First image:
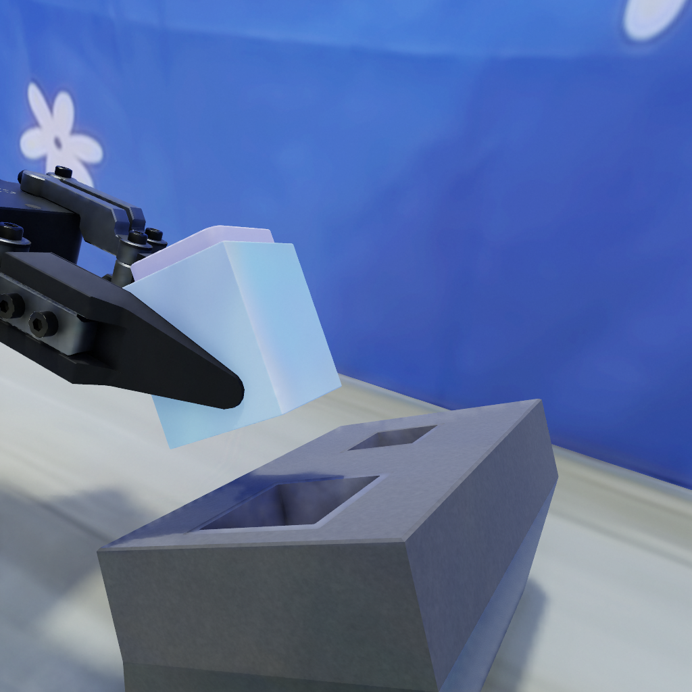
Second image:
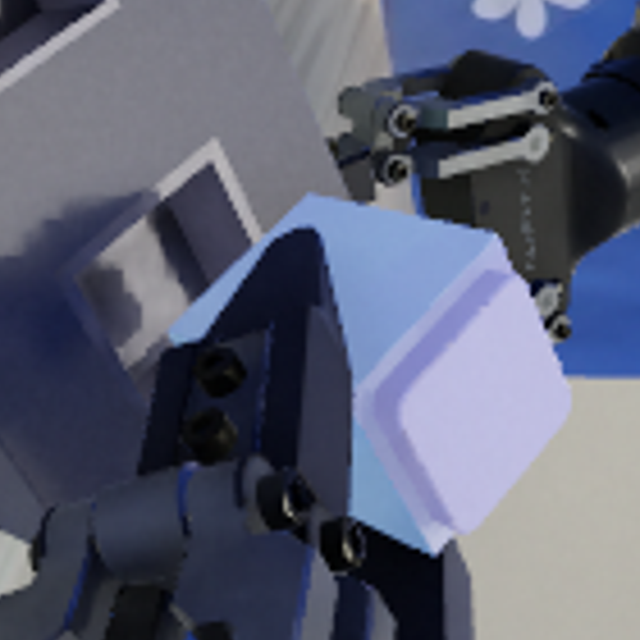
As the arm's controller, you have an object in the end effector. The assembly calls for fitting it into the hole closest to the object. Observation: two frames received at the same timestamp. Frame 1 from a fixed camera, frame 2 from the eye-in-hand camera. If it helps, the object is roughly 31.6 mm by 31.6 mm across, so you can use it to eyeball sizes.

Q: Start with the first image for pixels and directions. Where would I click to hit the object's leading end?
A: (260, 416)
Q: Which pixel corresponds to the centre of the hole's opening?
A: (293, 501)
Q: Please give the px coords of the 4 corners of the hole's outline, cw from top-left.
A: (198, 530), (277, 484), (380, 475), (314, 524)
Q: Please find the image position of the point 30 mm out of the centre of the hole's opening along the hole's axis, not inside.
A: (266, 382)
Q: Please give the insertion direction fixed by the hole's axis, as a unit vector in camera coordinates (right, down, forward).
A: [0.22, 0.97, 0.03]
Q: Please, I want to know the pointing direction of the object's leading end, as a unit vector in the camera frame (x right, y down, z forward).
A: [0.32, 0.95, 0.00]
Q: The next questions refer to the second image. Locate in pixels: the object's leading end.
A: (284, 335)
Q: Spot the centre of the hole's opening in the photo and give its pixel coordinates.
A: (187, 296)
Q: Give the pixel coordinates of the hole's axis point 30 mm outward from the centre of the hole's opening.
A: (314, 318)
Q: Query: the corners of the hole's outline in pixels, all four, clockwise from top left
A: (72, 277), (211, 159), (286, 313), (164, 434)
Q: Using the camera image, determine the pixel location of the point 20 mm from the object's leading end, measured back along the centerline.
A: (372, 366)
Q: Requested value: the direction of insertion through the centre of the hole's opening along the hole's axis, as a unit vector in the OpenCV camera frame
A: [-0.71, -0.17, 0.69]
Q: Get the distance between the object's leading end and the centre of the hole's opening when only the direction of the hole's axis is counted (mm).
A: 22.6
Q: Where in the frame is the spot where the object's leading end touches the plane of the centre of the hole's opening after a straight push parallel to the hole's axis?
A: (192, 318)
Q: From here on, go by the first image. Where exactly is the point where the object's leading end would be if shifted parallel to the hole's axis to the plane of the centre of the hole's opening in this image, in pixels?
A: (281, 507)
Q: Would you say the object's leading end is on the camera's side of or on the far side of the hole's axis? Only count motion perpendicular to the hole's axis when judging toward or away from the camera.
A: Camera's side
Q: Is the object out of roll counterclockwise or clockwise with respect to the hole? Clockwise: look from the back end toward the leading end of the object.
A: Counterclockwise
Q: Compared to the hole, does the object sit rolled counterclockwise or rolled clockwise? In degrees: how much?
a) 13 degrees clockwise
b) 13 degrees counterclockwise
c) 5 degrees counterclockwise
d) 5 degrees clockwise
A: c
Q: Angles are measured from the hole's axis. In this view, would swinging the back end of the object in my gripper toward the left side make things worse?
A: Yes
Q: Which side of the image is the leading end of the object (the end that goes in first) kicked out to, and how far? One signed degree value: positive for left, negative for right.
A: -6°
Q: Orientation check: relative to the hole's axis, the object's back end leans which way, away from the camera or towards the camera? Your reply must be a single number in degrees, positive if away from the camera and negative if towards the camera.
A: +3
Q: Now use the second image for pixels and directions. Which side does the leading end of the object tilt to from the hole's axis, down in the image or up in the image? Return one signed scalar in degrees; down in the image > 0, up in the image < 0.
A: -6
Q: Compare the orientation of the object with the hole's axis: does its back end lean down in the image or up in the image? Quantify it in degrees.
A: 6 degrees down
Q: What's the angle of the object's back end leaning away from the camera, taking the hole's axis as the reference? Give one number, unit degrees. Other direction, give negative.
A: -3
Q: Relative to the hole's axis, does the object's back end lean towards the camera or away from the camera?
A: Towards
